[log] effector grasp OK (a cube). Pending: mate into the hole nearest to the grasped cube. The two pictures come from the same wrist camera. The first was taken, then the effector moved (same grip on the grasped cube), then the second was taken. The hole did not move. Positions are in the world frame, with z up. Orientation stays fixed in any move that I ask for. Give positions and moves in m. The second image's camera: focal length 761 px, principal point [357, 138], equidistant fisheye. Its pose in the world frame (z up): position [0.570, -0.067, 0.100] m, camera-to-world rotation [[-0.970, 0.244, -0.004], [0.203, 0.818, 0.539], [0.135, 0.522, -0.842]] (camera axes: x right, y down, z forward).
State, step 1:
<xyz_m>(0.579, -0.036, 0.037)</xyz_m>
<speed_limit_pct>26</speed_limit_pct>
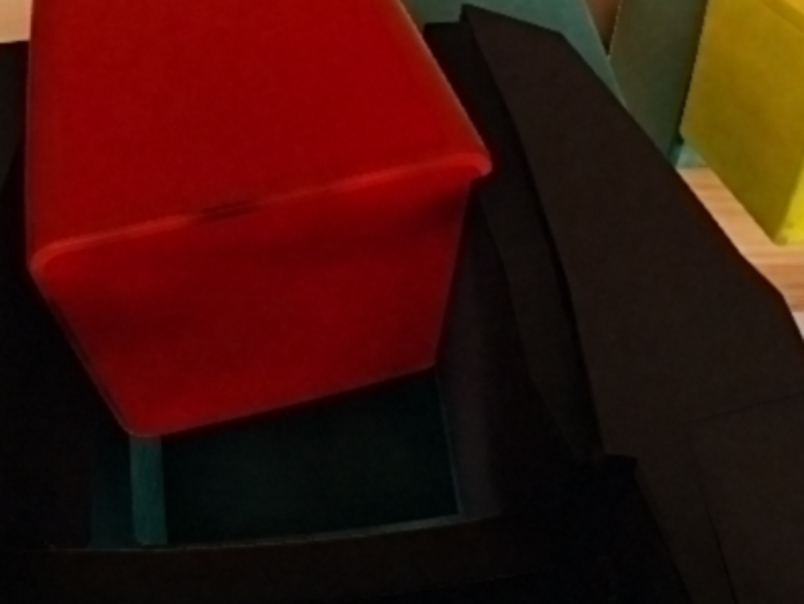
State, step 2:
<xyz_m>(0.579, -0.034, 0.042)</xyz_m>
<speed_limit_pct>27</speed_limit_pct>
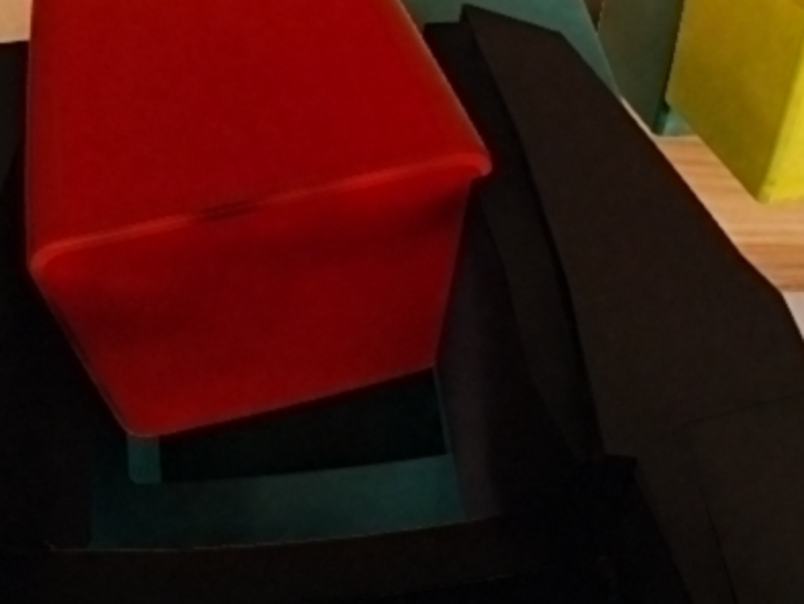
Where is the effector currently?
(0.579, -0.034, 0.042)
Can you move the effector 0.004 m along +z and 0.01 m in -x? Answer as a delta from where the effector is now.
(-0.010, 0.000, 0.004)
